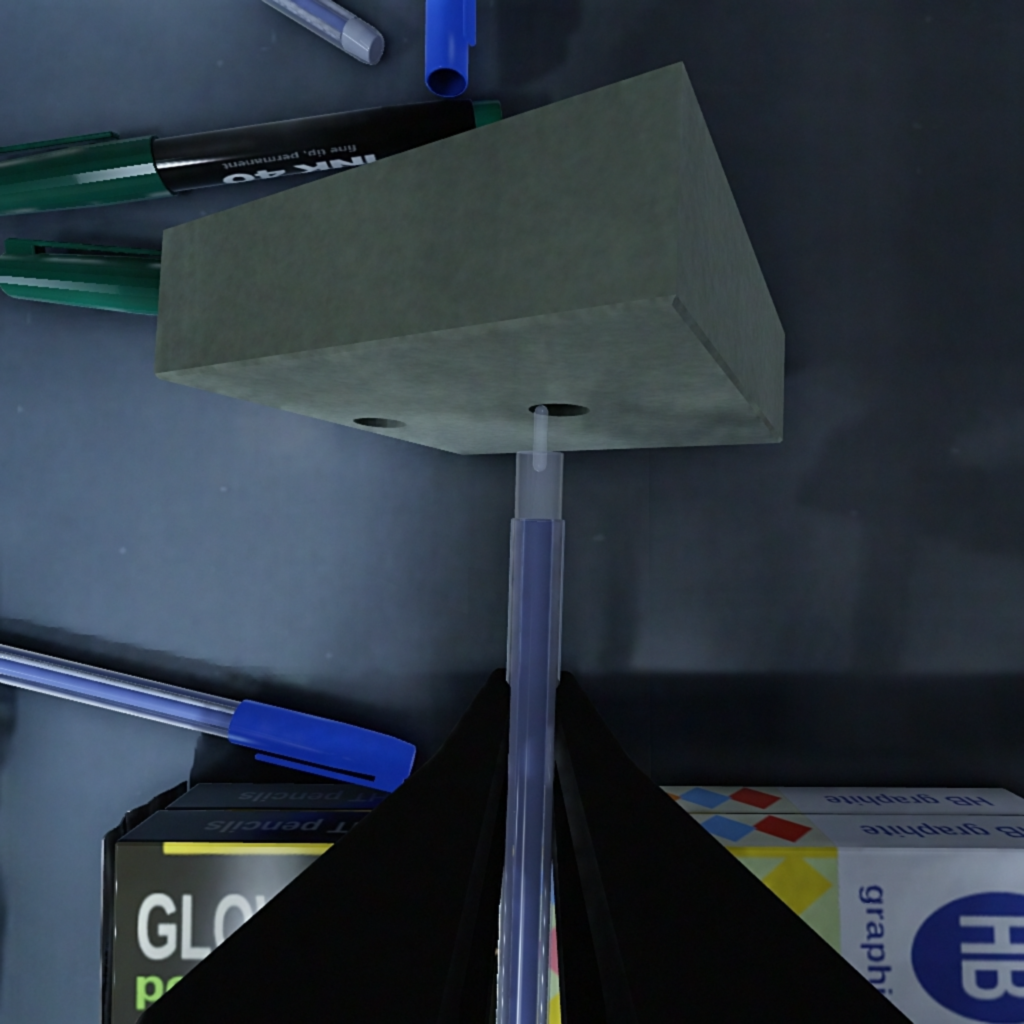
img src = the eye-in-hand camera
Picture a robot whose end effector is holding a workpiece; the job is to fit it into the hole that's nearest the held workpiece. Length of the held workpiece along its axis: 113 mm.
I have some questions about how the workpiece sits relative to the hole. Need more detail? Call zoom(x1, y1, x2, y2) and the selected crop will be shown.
zoom(420, 350, 650, 580)
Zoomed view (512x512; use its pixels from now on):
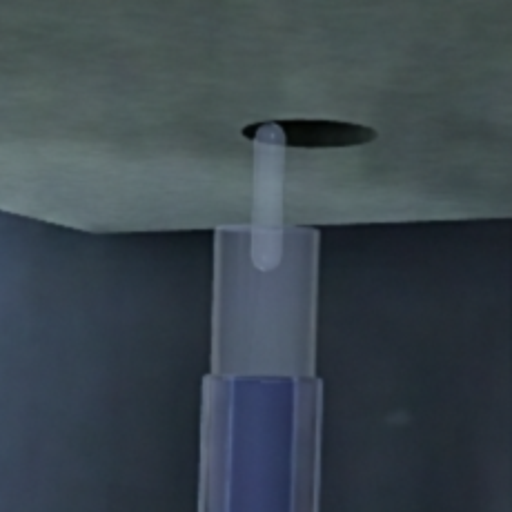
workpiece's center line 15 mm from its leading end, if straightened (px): (262, 328)
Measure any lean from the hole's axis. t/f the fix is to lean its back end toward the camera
true
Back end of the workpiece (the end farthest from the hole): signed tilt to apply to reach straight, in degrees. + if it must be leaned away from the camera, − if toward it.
-3°
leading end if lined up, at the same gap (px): (309, 136)
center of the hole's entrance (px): (309, 134)
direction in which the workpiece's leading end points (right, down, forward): [0.03, -1.00, -0.01]
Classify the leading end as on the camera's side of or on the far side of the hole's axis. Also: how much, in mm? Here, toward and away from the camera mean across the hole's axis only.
4.4 mm to the camera's side
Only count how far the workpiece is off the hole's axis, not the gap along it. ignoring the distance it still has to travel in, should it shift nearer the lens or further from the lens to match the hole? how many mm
further from the lens, 4.4 mm
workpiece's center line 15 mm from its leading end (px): (264, 329)
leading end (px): (270, 122)
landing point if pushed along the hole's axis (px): (270, 120)
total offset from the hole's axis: 5.3 mm
